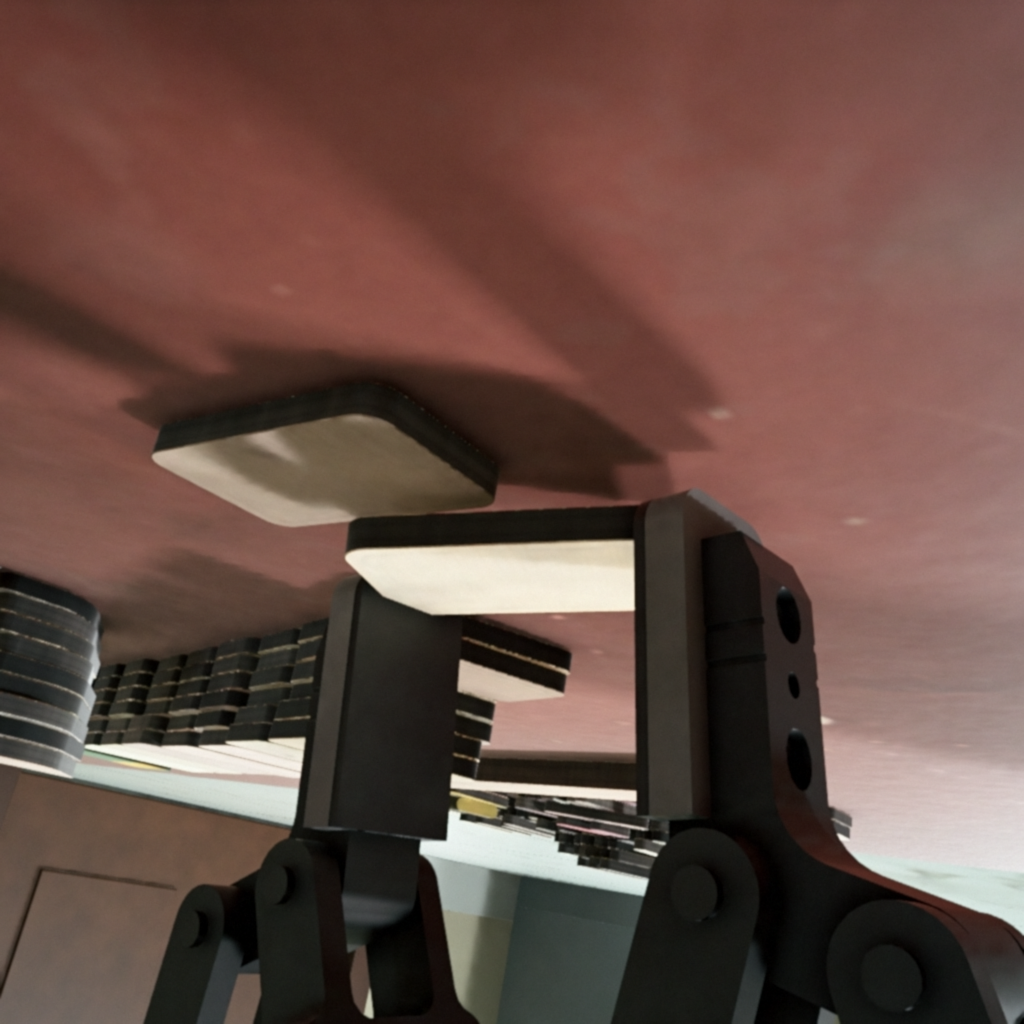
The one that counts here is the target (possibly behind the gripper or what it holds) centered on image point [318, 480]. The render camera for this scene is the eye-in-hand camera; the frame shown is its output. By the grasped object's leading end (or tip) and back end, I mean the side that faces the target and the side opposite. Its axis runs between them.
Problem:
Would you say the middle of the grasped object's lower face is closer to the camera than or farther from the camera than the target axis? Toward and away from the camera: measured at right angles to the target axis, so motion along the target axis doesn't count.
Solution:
closer
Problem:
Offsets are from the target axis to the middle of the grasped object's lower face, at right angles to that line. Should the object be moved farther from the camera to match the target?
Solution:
Yes
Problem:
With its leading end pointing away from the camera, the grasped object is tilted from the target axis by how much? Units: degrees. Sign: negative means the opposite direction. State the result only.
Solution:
3
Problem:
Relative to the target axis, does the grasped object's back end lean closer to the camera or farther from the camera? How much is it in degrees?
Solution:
3° closer
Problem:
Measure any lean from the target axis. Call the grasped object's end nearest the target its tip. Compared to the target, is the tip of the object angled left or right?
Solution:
Left.
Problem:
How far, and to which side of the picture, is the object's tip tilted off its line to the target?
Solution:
7° to the left
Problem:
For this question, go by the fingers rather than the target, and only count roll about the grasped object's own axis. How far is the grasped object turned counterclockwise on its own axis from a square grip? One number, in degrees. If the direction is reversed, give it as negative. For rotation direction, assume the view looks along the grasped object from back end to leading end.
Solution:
-27
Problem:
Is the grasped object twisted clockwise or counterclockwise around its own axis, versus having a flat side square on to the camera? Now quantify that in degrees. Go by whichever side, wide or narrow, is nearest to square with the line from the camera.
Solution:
12° counterclockwise
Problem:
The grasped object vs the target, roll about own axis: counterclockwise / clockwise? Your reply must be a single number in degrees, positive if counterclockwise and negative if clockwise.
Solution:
-22
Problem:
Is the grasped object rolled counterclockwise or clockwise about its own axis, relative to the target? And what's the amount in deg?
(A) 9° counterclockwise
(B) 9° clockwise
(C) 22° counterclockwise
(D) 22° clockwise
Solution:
D
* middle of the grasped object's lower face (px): (534, 549)
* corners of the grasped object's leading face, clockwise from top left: (339, 516), (703, 501), (710, 578), (405, 586)
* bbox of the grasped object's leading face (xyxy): [339, 501, 710, 586]
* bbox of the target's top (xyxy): [137, 410, 508, 529]
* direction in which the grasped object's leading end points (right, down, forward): [0.05, -0.92, 0.39]
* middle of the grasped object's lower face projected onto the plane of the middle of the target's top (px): (540, 516)
